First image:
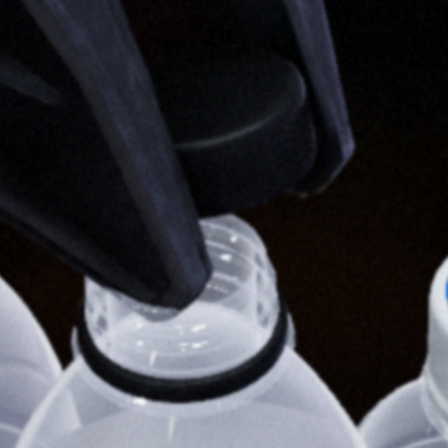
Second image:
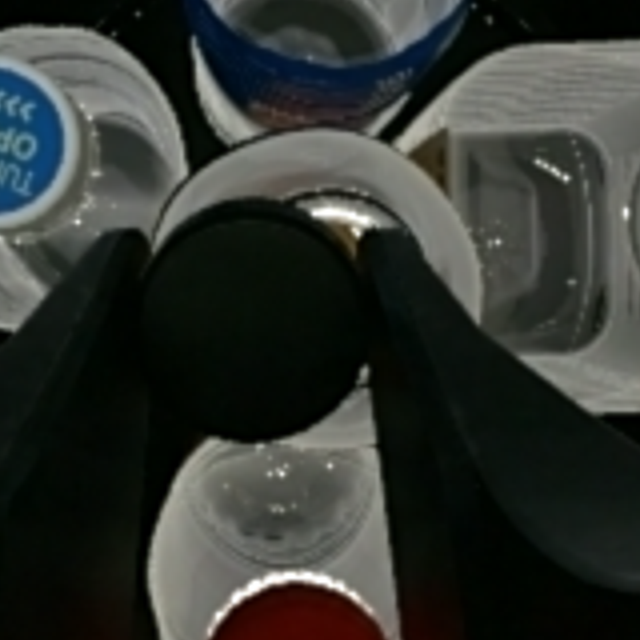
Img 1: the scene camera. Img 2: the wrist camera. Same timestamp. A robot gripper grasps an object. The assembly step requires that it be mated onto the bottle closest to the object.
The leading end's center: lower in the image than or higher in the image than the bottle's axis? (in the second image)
lower
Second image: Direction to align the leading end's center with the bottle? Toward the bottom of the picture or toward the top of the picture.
up
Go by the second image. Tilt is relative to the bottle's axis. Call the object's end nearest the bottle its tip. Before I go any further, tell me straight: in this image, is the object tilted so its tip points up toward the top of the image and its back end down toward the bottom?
Yes
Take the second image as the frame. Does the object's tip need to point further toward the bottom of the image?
Yes
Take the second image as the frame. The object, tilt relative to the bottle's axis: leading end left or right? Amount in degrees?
right, 1°
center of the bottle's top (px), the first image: [179, 257]
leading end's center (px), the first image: [211, 163]
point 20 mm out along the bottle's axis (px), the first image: [174, 145]
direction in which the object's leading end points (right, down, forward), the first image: [0.21, 0.85, 0.49]
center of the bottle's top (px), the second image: [333, 294]
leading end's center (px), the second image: [252, 311]
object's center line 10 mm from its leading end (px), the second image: [250, 329]
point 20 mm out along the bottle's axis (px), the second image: [343, 297]
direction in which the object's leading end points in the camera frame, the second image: [0.02, -0.26, 0.96]
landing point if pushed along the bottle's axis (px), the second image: [253, 308]
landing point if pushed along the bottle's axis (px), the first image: [213, 211]
